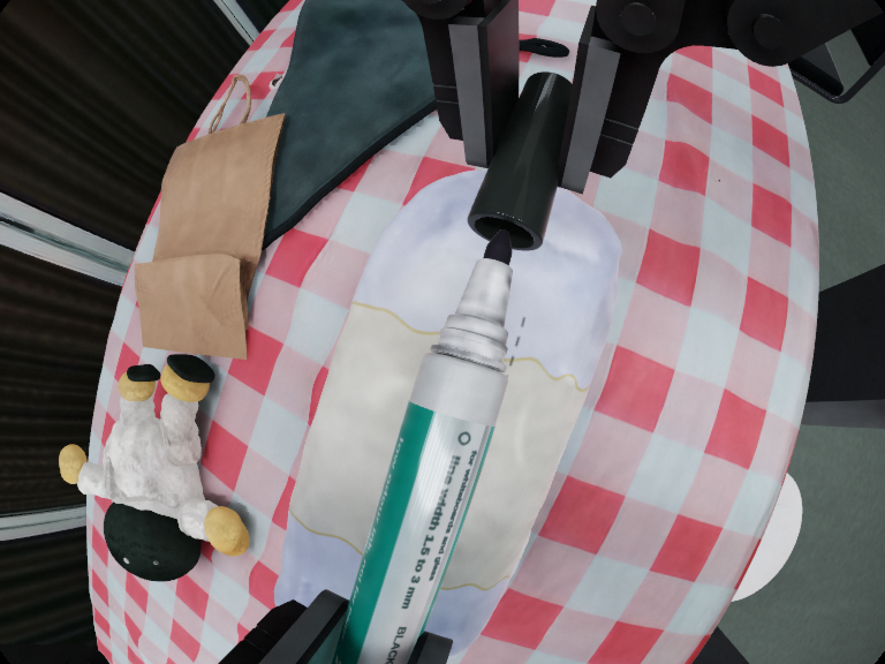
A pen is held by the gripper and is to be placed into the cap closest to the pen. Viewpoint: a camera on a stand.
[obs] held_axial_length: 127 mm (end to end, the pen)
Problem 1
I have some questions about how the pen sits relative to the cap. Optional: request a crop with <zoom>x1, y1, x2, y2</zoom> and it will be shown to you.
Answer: <zoom>420, 160, 620, 360</zoom>
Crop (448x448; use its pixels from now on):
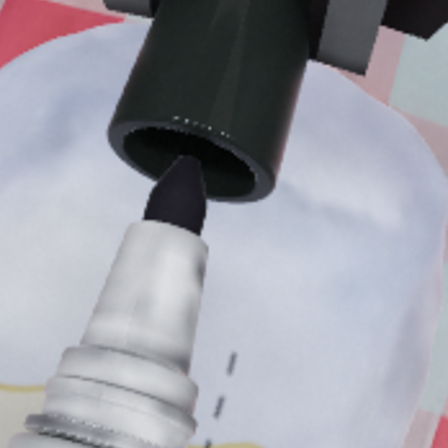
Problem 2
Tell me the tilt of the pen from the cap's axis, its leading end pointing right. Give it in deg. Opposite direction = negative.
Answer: -3.3
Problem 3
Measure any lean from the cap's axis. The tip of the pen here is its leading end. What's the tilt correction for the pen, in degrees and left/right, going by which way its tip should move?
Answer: 3.3° right
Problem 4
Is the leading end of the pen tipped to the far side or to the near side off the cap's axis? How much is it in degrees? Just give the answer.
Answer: Far side, 2.4°
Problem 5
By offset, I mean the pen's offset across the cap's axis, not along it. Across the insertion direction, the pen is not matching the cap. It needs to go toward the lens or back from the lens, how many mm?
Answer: Back from the lens, 4.7 mm.
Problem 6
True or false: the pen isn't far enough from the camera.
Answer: True
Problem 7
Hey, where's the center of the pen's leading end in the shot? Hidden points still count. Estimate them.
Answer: (189, 159)
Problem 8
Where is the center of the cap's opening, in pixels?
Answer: (189, 163)
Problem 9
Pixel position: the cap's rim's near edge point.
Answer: (198, 136)
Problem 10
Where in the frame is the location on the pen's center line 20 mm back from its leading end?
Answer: (128, 380)
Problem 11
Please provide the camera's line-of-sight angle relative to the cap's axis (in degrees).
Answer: 67.5°
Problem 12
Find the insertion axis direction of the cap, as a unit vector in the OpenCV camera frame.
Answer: [0.34, -0.94, 0.09]
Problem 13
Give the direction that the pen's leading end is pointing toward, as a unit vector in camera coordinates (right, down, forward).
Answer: [0.29, -0.95, 0.13]
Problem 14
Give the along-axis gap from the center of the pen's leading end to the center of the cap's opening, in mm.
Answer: 1.5 mm
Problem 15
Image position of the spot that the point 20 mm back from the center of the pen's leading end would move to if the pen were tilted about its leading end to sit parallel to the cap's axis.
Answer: (114, 377)
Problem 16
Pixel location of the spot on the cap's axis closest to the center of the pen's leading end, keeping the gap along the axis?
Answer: (184, 177)
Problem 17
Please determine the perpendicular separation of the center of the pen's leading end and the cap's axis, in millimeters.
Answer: 4.7 mm
